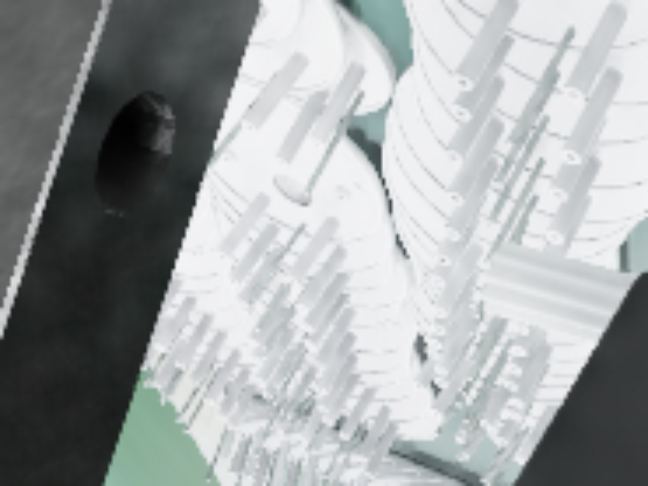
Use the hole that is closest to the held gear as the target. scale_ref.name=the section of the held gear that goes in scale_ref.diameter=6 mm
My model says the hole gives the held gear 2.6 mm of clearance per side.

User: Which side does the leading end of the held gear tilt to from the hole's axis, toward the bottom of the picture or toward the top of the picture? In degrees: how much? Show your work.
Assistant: Leading end at (497, 276)
10 mm back along its center line: (615, 308)
If it were straight, that would be at (613, 316)
The difference has a component of 7.7 px toward the top of the picture
At about 12.85 px/mm, that's 7.7 / 12.85 = 0.6 mm
Its back end leans asin(0.6 / 10) = 3° that way, so its leading end points toward the bottom of the picture
=> 3 degrees down
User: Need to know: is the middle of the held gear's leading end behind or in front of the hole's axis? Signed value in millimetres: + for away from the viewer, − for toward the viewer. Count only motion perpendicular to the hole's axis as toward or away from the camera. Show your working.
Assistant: Leading end at (497, 276), hole at (135, 153)
Gap along the axis ≈ 35.7 mm
Pushed straight in, it lands at (117, 147)
Its miss has a component of 20.0 px toward the viewer
Scale that way ≈ 6.25 px/mm
Offset = 20.0 / 6.25 = 3.2 mm
=> -3.2
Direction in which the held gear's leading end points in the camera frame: [-0.94, -0.24, 0.25]
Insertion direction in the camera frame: [-0.92, -0.30, 0.25]
